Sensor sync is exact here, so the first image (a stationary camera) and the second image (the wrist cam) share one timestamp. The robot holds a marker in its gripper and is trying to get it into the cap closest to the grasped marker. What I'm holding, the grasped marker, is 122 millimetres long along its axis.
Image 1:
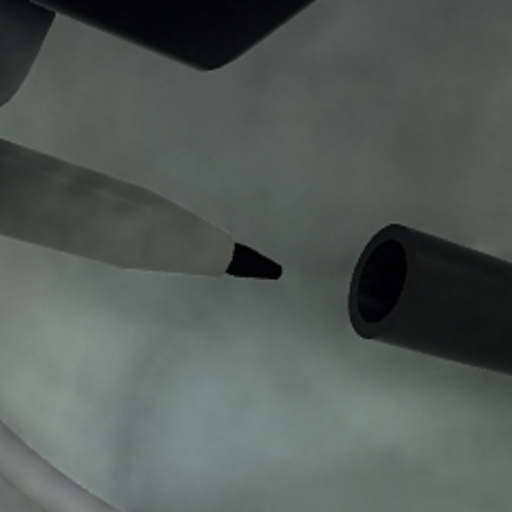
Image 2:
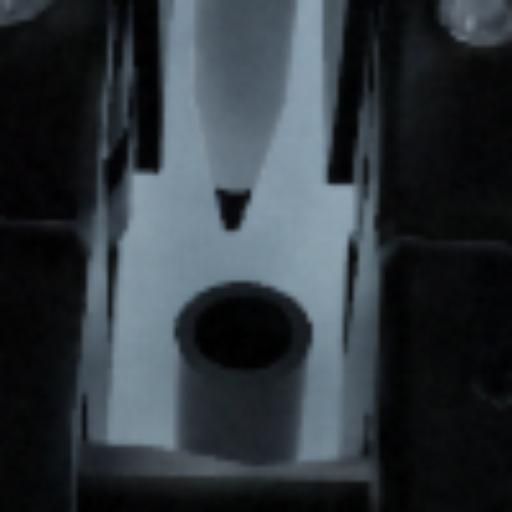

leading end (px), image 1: (282, 273)
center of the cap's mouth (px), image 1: (381, 281)
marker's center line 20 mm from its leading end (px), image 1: (106, 220)
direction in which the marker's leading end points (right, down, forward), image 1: [0.88, 0.21, 0.43]
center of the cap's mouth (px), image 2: (243, 332)
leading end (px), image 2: (231, 229)
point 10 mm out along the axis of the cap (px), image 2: (247, 258)
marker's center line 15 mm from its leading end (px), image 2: (238, 107)
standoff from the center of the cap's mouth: 12 mm
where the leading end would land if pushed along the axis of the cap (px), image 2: (227, 319)
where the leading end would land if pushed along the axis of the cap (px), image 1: (377, 301)

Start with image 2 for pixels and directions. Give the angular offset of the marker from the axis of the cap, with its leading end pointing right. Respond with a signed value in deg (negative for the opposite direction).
-0.8

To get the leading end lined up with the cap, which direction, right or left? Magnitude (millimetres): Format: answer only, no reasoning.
2 mm right

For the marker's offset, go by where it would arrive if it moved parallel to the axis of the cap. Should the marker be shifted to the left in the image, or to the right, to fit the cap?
It should be shifted to the right.

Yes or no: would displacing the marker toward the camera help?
Yes

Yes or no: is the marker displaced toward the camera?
No
